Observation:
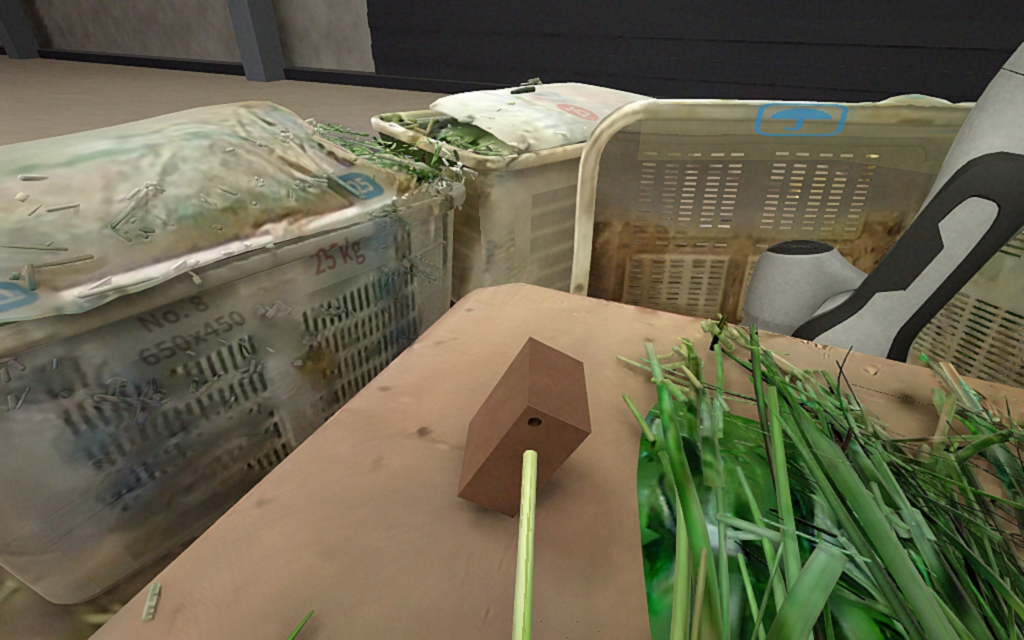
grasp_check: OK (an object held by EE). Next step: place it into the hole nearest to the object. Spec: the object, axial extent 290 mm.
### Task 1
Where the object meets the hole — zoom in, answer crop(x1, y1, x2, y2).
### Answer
crop(460, 350, 640, 530)
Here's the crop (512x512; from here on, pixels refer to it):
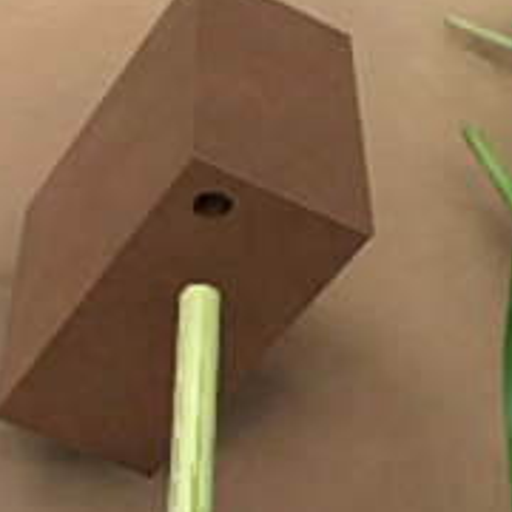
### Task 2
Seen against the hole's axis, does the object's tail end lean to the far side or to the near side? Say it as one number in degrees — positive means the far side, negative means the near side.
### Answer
-0.8
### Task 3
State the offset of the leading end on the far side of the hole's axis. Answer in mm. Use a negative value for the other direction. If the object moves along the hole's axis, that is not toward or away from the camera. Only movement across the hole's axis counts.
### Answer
-7.2
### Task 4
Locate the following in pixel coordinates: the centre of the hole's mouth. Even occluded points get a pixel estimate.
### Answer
[212, 205]
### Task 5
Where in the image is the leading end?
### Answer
[200, 290]
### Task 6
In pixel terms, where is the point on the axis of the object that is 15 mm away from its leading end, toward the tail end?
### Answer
[196, 388]
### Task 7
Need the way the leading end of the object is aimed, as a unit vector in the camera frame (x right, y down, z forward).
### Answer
[0.07, -0.52, 0.85]
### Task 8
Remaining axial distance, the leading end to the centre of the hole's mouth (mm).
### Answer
22.3 mm
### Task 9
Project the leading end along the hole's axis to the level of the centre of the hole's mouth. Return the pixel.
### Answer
[203, 166]
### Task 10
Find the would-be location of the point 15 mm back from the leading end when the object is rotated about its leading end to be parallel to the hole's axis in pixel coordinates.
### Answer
[198, 389]
